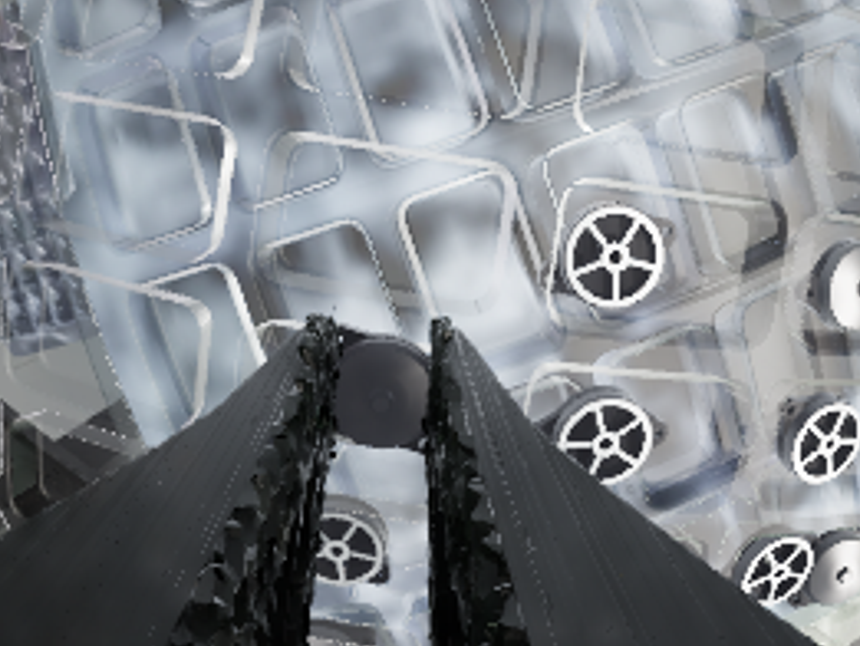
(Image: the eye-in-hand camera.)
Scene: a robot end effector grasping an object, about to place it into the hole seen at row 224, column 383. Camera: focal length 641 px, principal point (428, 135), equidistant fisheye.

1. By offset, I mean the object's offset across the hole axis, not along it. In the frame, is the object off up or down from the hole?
down

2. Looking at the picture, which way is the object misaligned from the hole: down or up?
Down
